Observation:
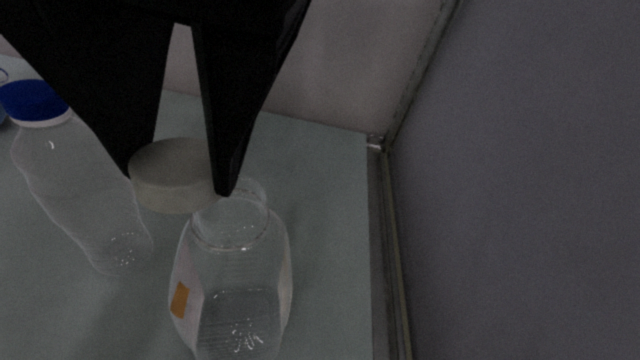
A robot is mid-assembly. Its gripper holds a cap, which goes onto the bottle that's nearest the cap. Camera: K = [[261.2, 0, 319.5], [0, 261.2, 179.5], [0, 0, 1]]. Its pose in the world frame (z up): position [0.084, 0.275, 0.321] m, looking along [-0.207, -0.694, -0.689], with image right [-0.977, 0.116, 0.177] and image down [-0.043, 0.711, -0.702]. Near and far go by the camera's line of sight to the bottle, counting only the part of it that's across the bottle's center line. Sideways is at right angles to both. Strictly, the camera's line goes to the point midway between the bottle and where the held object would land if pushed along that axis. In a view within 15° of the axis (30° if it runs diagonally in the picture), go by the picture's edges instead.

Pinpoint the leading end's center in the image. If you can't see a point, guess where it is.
(184, 184)

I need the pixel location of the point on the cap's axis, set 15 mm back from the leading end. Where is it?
(180, 160)

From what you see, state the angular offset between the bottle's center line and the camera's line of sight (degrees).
41 degrees

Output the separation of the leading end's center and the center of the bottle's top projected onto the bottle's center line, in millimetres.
2.9 mm

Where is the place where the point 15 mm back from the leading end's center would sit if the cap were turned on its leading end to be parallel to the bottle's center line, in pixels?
(179, 162)

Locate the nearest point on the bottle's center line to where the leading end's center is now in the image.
(229, 193)

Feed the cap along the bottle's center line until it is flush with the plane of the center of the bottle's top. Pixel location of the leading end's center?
(185, 187)

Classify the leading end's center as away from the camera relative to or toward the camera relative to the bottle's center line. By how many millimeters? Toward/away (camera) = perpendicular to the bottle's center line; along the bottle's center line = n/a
away, 12.0 mm

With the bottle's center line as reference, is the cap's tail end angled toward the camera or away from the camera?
away

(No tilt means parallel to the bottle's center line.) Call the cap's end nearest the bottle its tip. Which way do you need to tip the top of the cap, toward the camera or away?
toward

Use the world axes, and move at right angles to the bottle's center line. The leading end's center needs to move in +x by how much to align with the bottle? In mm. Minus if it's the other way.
-22.5

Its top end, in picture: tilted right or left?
right

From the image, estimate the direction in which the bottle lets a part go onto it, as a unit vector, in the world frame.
[0.00, 0.00, -1.00]

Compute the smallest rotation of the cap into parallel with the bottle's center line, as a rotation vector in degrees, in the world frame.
[-6, 1, 0]

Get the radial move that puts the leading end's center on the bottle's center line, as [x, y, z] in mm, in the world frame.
[-22.5, 5.9, 0.0]
